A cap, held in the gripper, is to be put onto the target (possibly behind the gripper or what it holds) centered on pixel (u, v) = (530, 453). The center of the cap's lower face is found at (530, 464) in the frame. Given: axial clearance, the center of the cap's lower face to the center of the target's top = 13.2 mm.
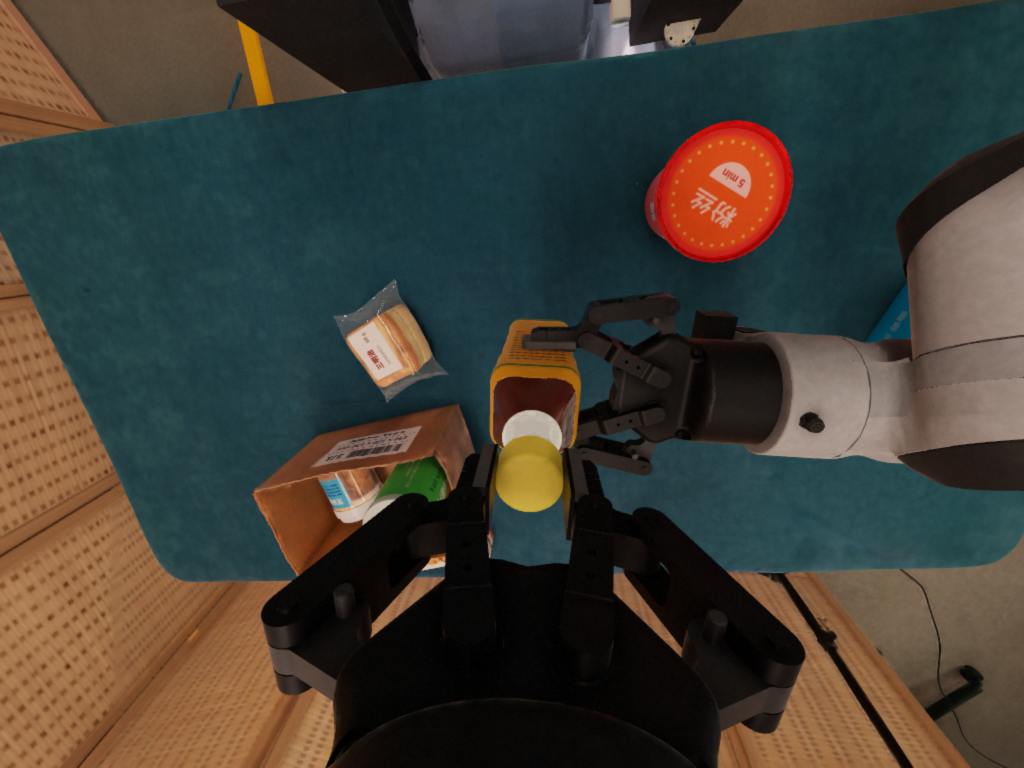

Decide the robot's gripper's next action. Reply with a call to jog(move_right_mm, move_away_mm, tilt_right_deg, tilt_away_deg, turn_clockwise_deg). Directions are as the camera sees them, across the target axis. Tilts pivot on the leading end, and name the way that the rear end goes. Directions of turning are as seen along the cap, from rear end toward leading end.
jog(-0.1, 2.0, 0, 0, 0)

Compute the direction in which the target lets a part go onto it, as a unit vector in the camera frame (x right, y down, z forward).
[0.07, -0.35, 0.93]

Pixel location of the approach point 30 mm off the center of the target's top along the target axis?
(528, 488)

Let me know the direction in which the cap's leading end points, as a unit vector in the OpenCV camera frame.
[0.07, -0.35, 0.93]

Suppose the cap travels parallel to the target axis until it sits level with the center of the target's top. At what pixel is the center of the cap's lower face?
(531, 450)

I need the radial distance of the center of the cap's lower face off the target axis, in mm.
2.0
